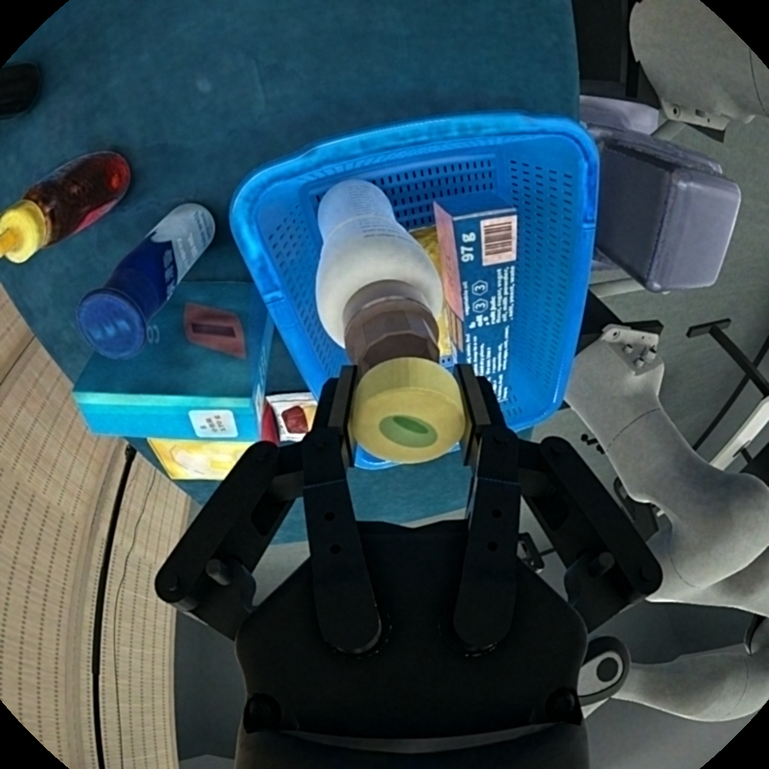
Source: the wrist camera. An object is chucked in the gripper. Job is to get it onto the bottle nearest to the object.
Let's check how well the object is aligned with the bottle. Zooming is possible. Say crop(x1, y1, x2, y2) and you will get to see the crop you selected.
crop(330, 280, 490, 440)
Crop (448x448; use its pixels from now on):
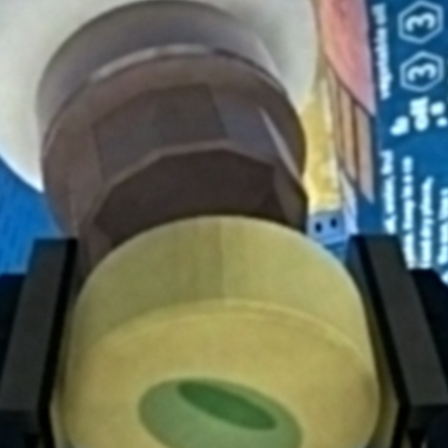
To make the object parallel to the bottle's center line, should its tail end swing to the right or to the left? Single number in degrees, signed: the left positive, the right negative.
-9
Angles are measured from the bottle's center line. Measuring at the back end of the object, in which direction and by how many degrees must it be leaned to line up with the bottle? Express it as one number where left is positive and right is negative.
-9°
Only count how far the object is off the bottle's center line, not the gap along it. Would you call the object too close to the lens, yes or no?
No
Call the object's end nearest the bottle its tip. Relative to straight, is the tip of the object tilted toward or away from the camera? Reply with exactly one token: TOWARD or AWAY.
AWAY
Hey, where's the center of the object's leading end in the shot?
x=218, y=327
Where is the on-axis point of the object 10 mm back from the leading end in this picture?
x=220, y=380
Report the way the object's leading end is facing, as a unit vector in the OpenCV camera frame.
[0.02, -0.67, 0.75]
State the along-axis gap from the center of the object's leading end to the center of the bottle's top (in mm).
12.6
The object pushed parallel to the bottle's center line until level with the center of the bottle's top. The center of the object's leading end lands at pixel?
x=200, y=265
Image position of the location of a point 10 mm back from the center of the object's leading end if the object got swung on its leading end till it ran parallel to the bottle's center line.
x=233, y=381
